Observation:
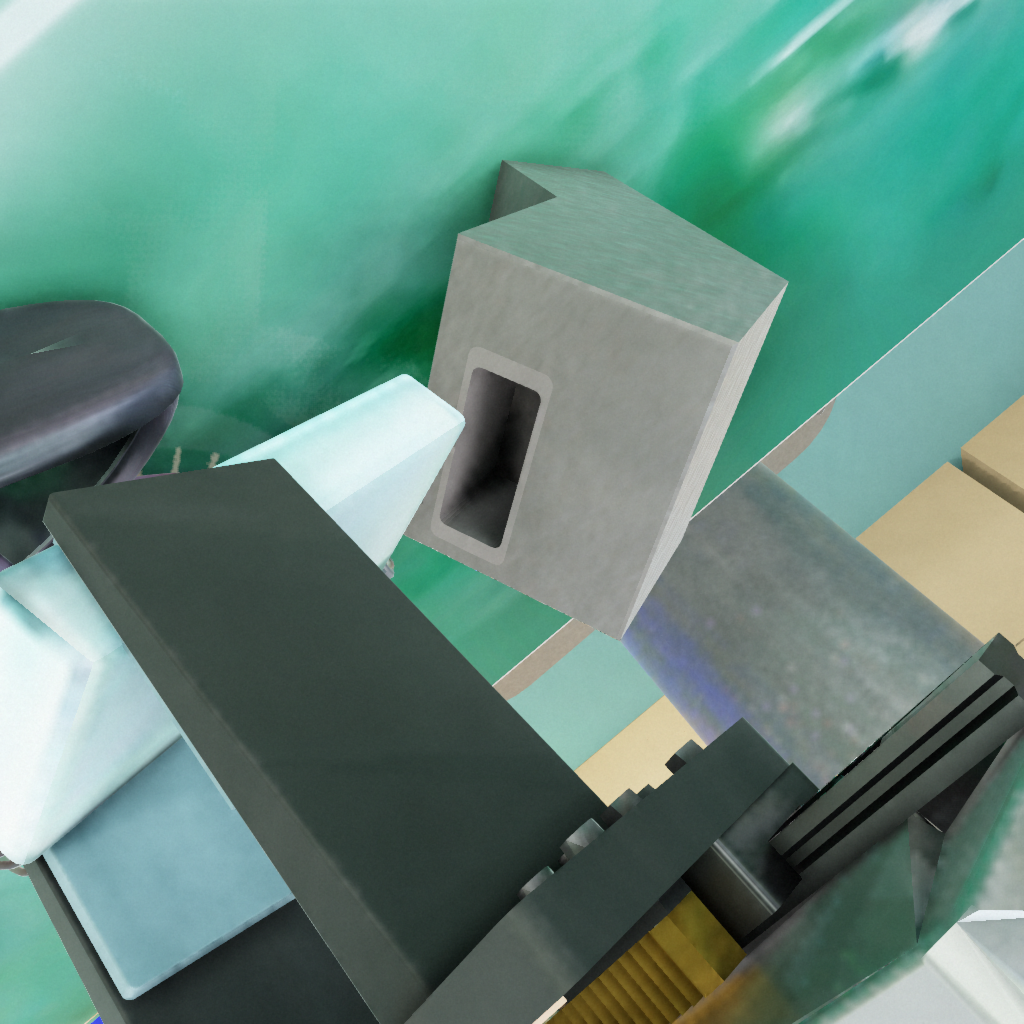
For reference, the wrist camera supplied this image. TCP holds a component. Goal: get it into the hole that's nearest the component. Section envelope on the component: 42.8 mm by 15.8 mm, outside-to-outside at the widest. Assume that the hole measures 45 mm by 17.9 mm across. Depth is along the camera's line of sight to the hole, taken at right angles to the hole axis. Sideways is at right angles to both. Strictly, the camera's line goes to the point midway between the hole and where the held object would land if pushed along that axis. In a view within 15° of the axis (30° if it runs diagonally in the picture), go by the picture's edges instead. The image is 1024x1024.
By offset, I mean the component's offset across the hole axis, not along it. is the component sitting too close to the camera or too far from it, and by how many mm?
too close to the camera, 8.9 mm

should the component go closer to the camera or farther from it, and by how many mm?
farther from the camera, 8.9 mm

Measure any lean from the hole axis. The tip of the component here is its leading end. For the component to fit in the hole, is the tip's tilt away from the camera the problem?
Yes

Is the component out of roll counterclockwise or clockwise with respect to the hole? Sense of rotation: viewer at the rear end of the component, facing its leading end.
Clockwise

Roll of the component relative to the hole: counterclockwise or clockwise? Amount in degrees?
Clockwise, 14°

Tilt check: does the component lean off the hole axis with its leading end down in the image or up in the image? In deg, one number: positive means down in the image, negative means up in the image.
1

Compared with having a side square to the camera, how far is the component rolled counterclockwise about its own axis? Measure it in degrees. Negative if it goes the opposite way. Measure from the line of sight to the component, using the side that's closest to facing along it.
23

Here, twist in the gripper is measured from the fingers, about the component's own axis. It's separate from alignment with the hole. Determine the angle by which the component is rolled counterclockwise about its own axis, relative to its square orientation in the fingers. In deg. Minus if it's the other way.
-1

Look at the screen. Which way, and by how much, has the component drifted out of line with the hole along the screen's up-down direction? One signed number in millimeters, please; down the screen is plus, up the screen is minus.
-10.1 mm

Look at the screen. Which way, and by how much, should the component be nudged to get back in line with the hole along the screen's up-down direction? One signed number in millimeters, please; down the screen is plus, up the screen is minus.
+10.1 mm

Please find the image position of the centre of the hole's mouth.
(487, 461)

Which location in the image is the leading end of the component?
(393, 476)

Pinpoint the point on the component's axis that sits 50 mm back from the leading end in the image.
(228, 587)

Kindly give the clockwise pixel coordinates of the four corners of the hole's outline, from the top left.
(473, 364), (542, 394), (499, 550), (438, 521)

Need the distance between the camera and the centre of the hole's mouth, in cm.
21.9 cm

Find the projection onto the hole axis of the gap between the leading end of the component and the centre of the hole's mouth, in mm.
40.6 mm

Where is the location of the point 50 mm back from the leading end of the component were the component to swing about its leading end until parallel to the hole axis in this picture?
(222, 602)

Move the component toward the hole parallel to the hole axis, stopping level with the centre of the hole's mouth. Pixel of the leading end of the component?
(485, 409)
